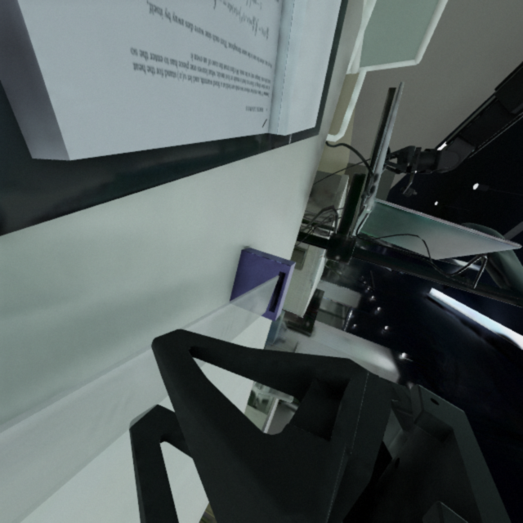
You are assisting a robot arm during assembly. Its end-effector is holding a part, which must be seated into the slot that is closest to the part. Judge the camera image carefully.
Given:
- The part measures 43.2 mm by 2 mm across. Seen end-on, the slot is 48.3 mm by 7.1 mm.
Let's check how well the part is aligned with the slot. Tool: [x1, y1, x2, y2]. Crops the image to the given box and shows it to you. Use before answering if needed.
[170, 250, 310, 390]
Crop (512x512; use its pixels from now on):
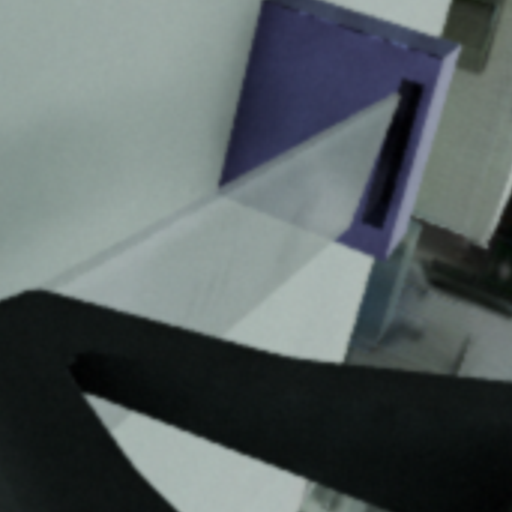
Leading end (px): (371, 161)
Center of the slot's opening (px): (392, 155)
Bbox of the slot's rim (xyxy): [361, 77, 424, 230]
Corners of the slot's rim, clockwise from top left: (402, 77), (424, 85), (382, 230), (361, 222)
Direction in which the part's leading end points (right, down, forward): [0.38, -0.12, 0.92]
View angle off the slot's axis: 22 degrees
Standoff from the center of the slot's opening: 17.0 mm
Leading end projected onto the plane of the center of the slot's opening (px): (387, 146)

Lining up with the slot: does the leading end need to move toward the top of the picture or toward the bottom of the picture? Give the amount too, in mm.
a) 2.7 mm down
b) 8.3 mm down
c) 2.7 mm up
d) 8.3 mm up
a

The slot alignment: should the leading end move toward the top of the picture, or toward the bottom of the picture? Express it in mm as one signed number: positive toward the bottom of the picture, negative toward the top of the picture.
2.7

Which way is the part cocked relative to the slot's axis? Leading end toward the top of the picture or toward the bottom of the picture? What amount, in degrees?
1 degree down

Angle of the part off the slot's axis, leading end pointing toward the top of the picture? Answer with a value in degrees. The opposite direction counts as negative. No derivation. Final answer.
-1

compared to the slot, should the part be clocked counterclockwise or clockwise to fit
counterclockwise
